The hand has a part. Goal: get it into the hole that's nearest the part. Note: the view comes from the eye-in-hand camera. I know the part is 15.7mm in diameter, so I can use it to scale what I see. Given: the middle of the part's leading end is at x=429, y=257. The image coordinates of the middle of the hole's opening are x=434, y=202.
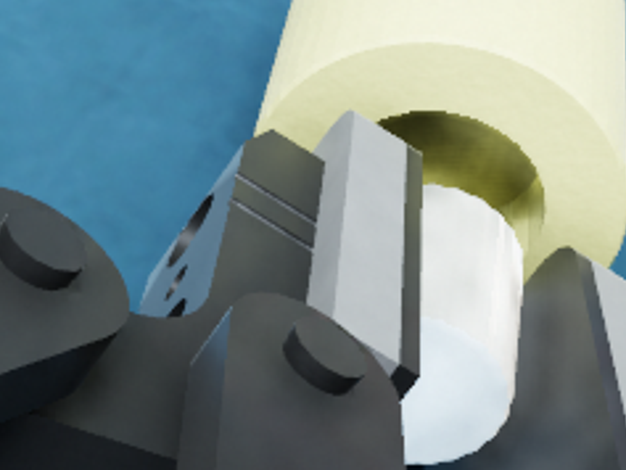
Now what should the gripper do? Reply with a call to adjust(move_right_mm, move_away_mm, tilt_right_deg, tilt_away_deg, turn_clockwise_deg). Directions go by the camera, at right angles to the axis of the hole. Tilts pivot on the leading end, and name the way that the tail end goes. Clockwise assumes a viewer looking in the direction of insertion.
adjust(-0.1, -2.7, 1, 0, 0)
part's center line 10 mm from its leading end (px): x=417, y=337
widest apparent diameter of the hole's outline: 222 px
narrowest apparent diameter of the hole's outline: 176 px
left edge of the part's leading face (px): x=336, y=244
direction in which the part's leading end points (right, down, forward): [0.13, -0.48, 0.87]
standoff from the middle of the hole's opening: 4 mm
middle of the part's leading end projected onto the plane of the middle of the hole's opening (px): x=433, y=227
